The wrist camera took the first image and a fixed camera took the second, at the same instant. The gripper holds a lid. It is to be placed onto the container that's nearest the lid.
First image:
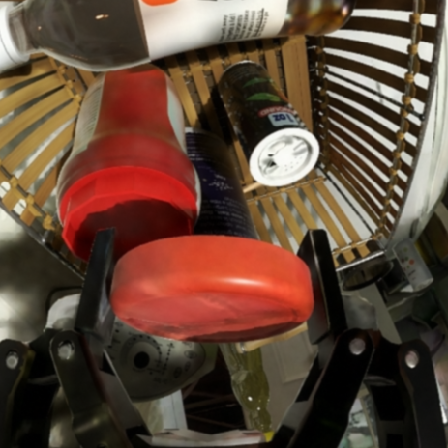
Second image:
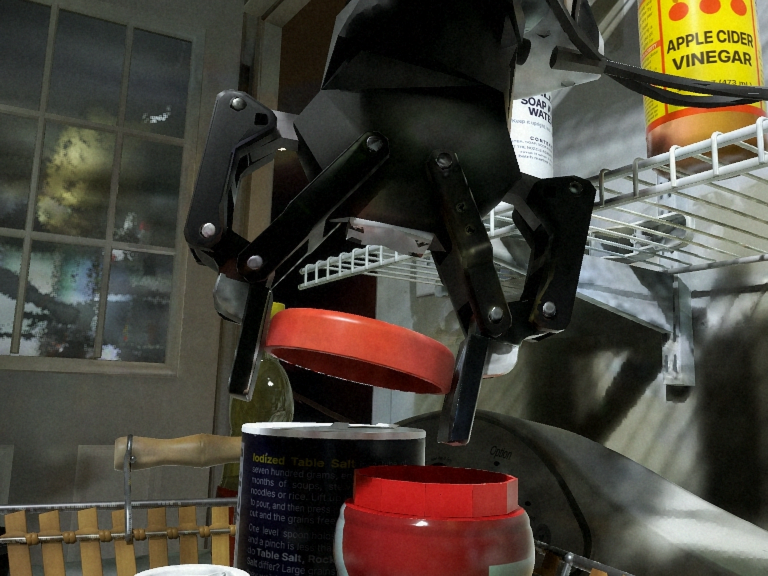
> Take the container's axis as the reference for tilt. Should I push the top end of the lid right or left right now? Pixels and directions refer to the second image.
Left
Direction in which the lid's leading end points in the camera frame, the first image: [0.01, -0.79, 0.61]
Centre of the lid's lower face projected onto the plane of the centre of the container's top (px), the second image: (351, 475)
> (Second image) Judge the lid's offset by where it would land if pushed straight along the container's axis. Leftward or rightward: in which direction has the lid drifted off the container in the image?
Leftward
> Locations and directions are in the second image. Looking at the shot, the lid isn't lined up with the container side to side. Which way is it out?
Left
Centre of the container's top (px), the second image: (434, 473)
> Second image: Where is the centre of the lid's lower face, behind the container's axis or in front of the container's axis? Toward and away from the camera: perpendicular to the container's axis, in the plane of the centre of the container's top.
In front
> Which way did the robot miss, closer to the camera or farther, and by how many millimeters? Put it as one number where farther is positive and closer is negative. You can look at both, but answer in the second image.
-17.3 mm
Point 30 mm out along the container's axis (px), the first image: (130, 302)
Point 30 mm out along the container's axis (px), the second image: (436, 389)
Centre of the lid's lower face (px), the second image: (355, 372)
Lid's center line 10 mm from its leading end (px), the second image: (362, 344)
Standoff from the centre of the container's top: 34.3 mm
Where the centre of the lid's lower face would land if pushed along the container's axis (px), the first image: (197, 208)
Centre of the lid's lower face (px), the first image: (212, 284)
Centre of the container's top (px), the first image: (128, 239)
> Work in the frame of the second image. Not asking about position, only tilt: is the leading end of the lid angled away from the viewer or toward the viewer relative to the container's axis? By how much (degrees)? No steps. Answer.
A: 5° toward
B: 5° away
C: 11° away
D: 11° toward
A
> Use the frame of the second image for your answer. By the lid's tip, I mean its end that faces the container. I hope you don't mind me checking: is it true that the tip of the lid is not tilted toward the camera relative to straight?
No
